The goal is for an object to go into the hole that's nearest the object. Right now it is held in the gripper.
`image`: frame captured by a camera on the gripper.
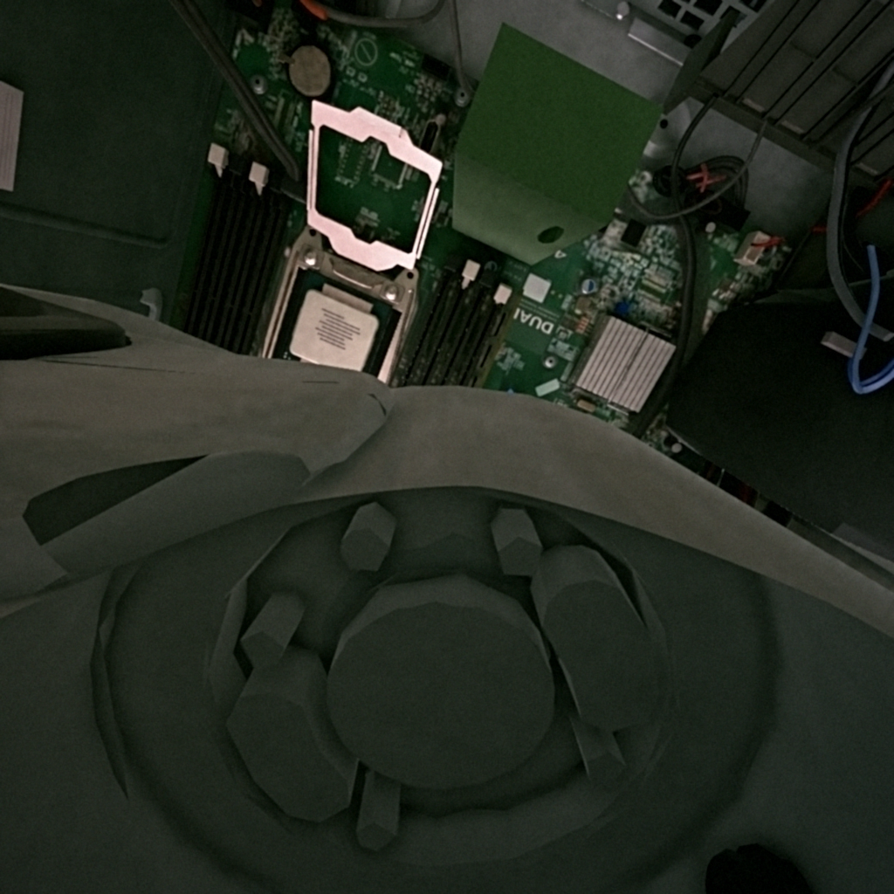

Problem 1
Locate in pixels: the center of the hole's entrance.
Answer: (549, 235)
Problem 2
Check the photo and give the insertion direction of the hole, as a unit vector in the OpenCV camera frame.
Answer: [0.39, -0.88, -0.27]
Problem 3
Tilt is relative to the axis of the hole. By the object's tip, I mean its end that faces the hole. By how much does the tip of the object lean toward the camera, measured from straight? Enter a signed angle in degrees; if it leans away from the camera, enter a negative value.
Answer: -6°
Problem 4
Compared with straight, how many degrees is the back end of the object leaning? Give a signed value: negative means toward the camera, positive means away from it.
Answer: -6°
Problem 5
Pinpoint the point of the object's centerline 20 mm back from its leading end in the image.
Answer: (494, 342)
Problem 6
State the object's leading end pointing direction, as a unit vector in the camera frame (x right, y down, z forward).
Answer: [0.40, -0.90, -0.18]
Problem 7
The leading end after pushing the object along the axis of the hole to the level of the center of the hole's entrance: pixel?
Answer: (544, 231)
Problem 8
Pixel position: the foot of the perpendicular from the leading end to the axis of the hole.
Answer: (522, 296)
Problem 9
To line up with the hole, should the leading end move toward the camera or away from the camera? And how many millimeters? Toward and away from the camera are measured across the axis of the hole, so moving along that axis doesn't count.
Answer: 2.8 mm away
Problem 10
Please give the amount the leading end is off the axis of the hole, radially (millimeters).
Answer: 3.8
